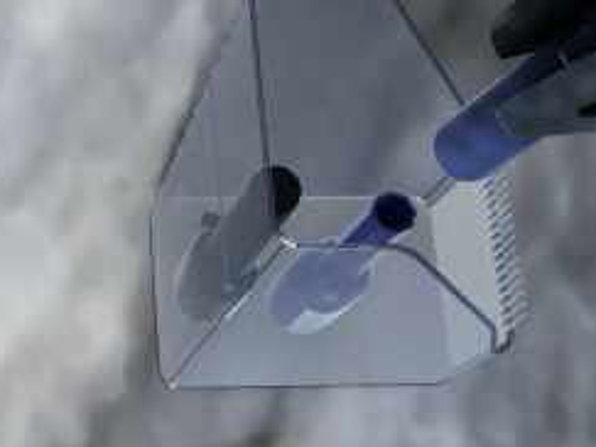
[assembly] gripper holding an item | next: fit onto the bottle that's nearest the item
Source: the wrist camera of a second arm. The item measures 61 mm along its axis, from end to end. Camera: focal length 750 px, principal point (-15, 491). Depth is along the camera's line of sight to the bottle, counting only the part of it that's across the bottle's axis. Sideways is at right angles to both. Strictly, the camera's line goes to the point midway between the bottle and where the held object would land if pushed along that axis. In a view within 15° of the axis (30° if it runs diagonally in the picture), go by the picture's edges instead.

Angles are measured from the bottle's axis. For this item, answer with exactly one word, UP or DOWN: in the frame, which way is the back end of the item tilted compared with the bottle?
DOWN
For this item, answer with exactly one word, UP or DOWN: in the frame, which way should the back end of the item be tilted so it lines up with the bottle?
UP
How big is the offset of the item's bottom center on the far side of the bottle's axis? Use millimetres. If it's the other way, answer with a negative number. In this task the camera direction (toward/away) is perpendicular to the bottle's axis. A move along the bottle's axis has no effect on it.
1.3
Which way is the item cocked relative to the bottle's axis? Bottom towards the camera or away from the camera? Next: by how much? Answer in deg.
1 degree towards
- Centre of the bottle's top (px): (393, 212)
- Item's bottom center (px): (465, 149)
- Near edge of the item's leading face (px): (443, 170)
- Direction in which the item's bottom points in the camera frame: [-0.11, 0.10, 0.99]
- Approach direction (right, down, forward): [-0.02, 0.17, 0.99]
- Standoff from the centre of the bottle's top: 35.0 mm
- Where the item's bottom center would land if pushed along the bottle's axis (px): (399, 212)
